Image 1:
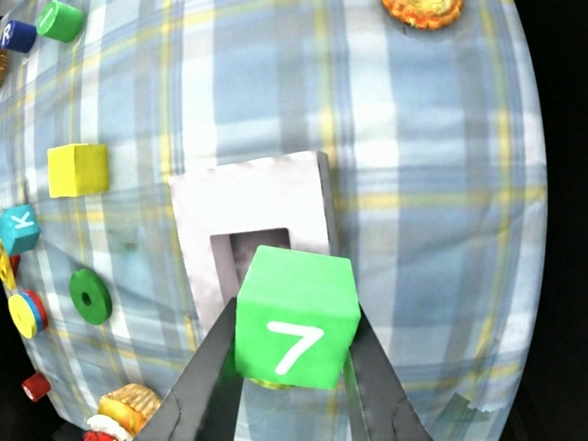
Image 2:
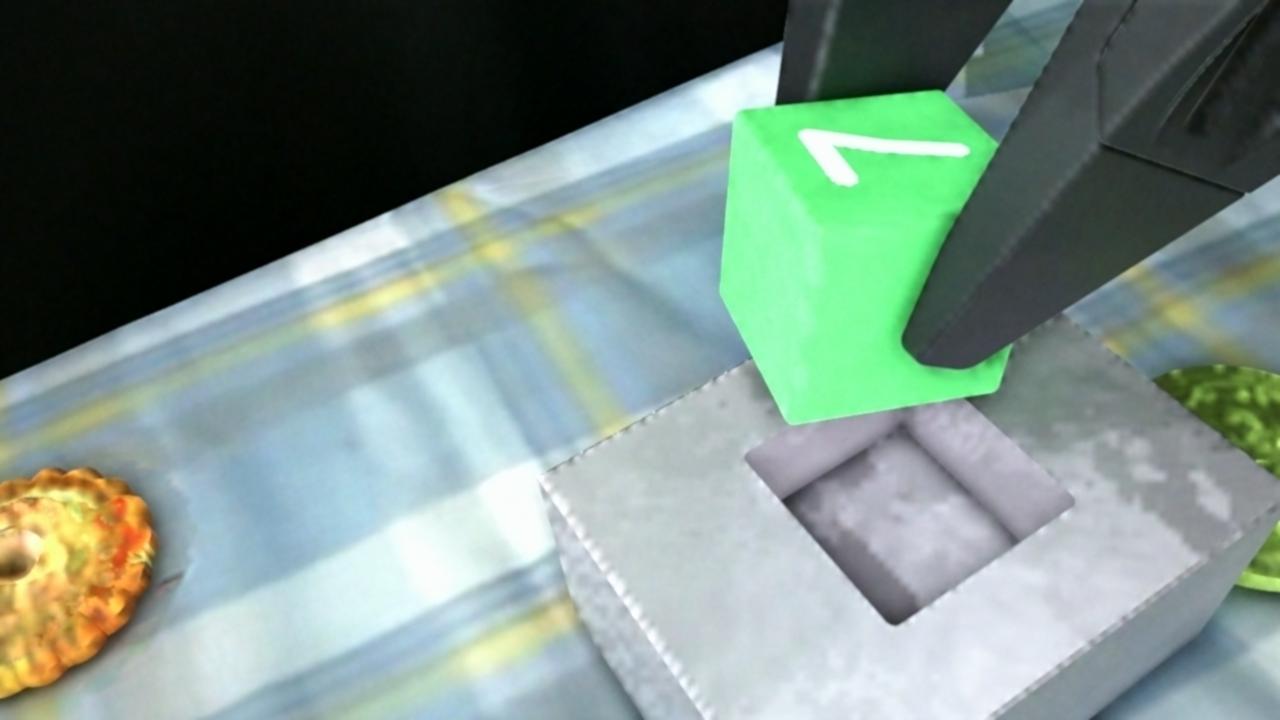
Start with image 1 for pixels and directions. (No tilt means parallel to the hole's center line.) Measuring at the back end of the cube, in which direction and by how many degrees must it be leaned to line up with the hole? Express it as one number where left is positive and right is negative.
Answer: +7°

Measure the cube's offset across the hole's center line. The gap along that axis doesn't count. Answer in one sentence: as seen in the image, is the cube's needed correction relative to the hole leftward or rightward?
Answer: Its needed correction is leftward.

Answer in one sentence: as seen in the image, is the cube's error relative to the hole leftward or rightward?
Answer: Its error is rightward.

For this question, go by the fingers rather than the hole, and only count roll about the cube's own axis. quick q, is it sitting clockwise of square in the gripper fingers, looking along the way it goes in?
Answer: yes

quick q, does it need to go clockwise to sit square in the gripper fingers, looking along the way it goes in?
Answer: no

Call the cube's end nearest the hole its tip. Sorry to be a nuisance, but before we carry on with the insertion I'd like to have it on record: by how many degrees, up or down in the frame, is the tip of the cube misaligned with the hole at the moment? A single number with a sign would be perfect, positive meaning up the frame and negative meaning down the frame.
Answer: +9°

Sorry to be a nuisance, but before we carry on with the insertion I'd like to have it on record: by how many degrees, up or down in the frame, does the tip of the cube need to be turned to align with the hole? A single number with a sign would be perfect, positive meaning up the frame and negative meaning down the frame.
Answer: -9°

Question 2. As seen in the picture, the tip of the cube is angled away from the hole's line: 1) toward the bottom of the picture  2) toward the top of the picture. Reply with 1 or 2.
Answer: 2

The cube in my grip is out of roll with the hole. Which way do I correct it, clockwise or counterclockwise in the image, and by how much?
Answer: Counterclockwise, by 18°.

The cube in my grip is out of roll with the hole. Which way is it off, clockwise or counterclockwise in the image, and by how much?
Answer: Clockwise, by 18°.

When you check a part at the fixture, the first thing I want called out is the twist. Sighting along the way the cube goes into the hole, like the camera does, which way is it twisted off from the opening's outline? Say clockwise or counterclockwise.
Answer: clockwise

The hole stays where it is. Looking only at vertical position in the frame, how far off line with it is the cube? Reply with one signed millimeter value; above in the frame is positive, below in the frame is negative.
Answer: -2.2 mm
